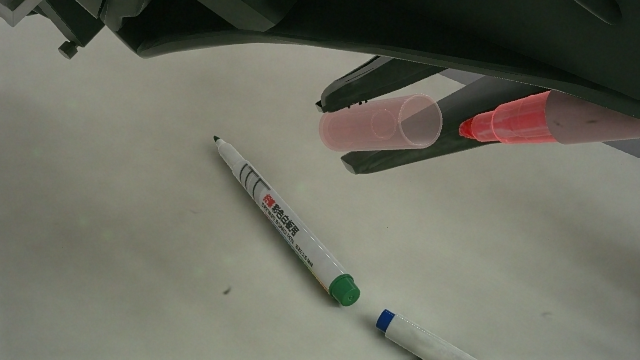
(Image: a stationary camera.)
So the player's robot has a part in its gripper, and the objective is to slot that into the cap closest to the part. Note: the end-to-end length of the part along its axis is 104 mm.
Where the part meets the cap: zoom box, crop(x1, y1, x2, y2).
crop(360, 20, 590, 250)
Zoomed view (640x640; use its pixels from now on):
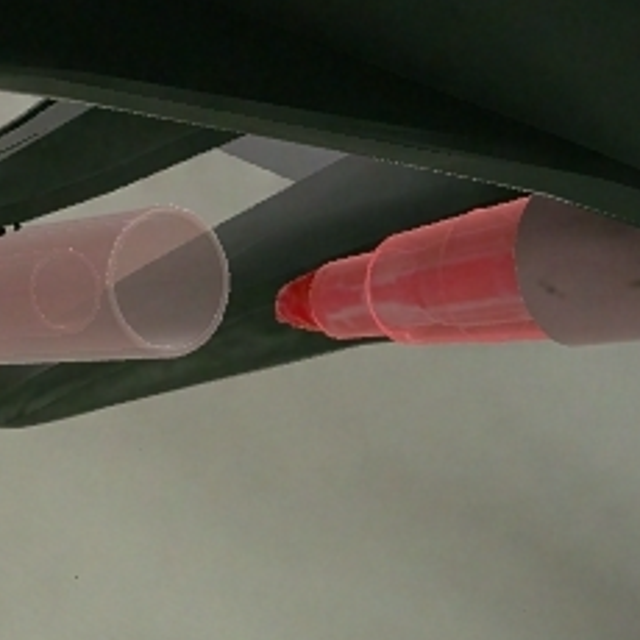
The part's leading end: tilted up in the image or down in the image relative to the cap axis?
down
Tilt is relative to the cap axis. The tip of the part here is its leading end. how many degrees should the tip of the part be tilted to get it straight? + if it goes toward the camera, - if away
-4.7°
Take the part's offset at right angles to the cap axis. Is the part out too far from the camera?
Yes
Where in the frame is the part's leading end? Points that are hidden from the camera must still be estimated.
[278, 306]
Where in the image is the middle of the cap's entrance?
[168, 281]
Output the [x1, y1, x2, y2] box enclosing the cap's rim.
[114, 215, 221, 346]
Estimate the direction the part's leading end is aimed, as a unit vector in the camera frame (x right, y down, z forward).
[-0.50, 0.04, 0.87]
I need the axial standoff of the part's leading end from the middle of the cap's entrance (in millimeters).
4.9 mm
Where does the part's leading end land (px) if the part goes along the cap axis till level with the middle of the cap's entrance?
[240, 308]
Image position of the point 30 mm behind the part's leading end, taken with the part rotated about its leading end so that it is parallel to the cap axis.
[594, 286]
